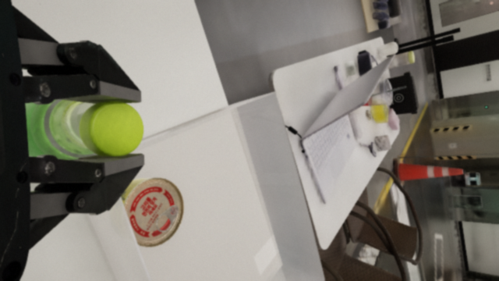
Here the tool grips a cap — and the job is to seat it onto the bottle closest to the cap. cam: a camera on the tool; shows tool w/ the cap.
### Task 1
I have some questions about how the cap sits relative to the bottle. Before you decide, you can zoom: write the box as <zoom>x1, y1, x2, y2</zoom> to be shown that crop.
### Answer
<zoom>40, 60, 170, 190</zoom>
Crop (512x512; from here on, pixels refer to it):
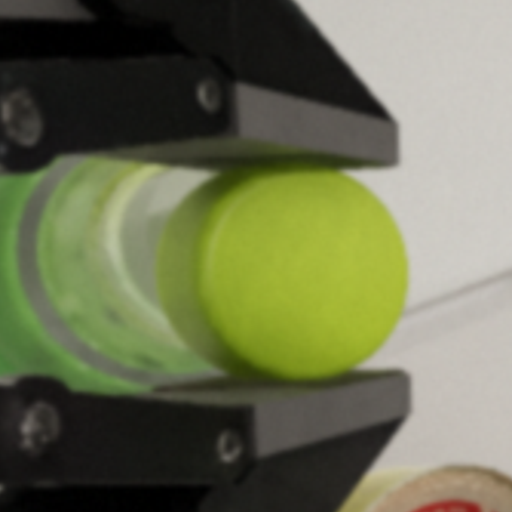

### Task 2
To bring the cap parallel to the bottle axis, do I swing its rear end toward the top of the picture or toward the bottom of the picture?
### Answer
up

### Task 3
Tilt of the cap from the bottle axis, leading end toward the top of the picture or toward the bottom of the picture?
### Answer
up

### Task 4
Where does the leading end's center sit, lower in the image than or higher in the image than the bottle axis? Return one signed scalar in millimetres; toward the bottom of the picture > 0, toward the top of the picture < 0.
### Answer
6.4

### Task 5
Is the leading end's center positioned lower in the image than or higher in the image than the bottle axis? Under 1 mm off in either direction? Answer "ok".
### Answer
lower

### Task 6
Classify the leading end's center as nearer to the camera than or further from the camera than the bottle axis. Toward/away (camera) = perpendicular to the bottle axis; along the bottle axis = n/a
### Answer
nearer

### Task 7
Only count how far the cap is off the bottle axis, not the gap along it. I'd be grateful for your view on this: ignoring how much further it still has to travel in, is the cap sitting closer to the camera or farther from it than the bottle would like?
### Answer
closer

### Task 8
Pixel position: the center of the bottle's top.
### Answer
(242, 235)

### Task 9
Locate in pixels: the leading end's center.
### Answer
(270, 273)

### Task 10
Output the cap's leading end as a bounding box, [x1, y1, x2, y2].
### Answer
[154, 166, 371, 380]

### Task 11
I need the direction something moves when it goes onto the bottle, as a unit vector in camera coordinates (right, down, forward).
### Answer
[-0.76, 0.08, 0.65]

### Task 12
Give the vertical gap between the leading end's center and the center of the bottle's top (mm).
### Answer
12.7

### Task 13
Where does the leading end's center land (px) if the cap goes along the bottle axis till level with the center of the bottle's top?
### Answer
(234, 282)
